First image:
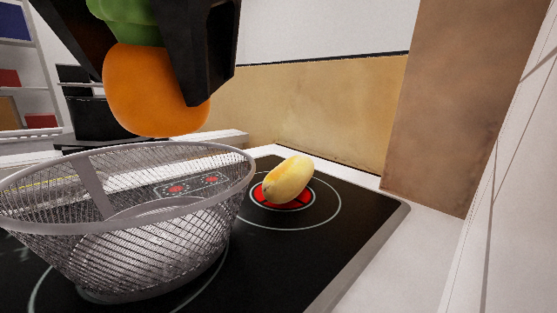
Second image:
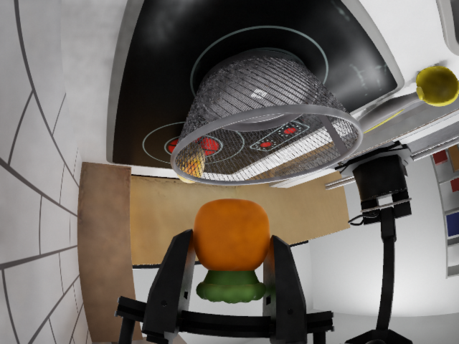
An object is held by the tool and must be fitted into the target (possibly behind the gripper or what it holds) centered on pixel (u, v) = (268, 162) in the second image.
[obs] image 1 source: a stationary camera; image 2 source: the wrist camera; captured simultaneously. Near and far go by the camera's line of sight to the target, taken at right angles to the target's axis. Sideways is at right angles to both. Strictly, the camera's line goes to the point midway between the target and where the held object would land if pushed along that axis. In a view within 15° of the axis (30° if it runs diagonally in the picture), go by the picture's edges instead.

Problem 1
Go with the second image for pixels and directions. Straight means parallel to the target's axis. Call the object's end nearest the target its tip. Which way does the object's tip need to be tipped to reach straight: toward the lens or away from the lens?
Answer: Toward the lens, by 10°.
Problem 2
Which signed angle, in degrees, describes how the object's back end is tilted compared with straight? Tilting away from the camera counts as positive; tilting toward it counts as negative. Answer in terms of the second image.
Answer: -10°
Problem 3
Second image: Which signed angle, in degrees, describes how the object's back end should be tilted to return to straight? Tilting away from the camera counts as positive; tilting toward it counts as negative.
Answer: +10°
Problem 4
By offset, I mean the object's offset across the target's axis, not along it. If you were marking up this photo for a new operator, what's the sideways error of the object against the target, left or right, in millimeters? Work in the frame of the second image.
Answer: Left, 24.5 mm
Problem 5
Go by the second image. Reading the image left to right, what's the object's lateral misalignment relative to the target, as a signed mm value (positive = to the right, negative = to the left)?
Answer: -24.5 mm
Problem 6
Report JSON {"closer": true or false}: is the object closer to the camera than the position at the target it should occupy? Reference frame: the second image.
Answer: {"closer": true}
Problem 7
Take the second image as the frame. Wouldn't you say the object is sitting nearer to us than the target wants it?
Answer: Yes
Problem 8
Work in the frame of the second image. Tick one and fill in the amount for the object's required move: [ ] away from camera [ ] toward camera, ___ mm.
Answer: Away from camera, 15.2 mm
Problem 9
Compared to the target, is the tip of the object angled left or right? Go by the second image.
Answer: Right.
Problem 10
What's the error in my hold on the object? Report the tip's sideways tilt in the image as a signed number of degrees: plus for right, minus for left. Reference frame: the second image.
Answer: 4°
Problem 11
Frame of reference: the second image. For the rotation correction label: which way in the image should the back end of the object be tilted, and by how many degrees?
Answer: Right, 4°
